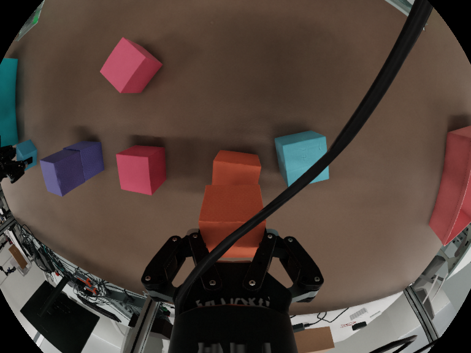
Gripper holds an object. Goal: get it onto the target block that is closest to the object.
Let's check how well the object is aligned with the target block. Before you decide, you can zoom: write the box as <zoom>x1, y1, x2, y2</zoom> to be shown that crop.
<zoom>180, 160, 300, 280</zoom>
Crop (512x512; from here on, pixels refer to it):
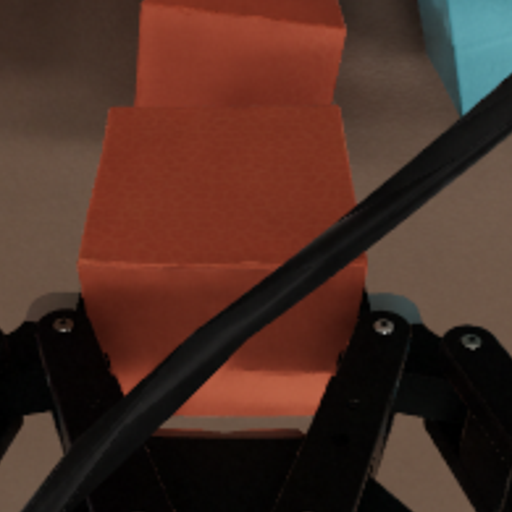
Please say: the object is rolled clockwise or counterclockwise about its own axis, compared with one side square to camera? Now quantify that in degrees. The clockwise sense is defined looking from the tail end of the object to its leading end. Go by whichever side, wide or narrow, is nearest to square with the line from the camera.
0 deg
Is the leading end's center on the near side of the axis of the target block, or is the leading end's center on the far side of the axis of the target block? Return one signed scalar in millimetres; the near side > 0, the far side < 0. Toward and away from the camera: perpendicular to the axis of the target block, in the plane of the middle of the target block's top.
-13.2
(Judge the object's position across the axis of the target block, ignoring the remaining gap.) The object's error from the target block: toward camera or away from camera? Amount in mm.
Away from camera, 13.2 mm.
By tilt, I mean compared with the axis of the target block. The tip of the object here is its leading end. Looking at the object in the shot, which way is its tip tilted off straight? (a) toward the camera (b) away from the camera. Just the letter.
a
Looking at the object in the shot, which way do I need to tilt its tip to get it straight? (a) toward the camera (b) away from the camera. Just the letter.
b
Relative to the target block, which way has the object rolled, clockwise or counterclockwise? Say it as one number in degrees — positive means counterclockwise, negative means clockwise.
6
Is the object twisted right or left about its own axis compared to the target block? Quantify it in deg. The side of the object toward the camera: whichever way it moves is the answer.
6 deg left
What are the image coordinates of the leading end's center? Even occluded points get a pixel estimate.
(225, 188)
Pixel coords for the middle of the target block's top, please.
(232, 113)
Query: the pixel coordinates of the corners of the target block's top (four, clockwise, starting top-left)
(141, 2), (347, 28), (313, 211), (129, 188)
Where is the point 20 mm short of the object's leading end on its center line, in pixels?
(225, 237)
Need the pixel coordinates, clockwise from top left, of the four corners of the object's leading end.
(107, 103), (341, 102), (324, 257), (126, 258)
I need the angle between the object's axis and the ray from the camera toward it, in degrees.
42
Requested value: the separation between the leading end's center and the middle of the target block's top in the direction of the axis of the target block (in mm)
22.3
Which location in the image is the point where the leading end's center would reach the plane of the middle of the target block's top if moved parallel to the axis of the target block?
(229, 151)
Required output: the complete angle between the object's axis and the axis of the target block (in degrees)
11
